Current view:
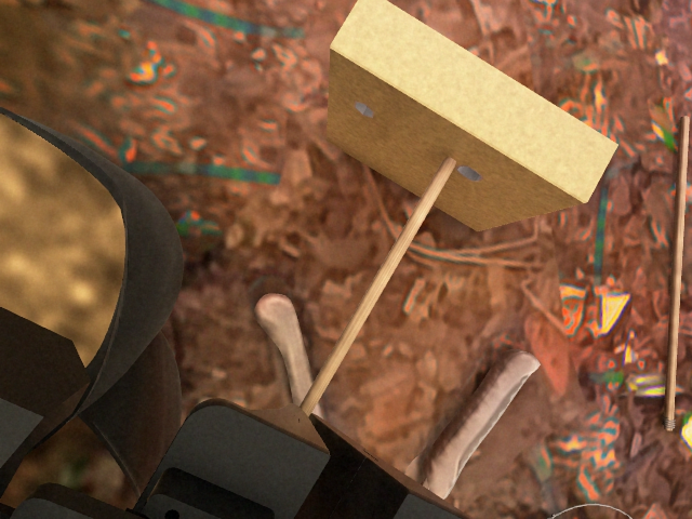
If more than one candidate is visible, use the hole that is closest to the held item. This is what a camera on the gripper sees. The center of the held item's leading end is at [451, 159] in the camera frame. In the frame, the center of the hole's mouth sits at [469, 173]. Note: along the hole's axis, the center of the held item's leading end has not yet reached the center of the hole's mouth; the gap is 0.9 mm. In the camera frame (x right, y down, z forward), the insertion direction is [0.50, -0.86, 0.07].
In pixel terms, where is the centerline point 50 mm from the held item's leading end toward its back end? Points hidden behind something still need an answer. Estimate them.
[386, 269]
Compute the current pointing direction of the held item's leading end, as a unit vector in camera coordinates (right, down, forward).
[0.50, -0.86, 0.01]
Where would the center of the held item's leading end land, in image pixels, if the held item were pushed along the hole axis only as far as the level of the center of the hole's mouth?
[452, 157]
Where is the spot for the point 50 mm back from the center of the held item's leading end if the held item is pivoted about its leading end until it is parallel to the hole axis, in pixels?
[388, 269]
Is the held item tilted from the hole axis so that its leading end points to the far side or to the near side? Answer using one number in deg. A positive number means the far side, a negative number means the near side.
-3
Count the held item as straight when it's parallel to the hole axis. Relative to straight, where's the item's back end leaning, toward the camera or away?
It's leaning away from the camera.
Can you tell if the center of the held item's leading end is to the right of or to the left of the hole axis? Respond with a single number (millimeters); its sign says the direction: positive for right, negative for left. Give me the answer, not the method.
-8.9
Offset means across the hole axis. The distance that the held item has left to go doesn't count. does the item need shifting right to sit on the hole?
yes
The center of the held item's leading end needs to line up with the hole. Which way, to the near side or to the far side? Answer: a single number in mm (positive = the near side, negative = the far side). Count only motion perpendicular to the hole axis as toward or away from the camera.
-5.8
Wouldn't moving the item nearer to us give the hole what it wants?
No
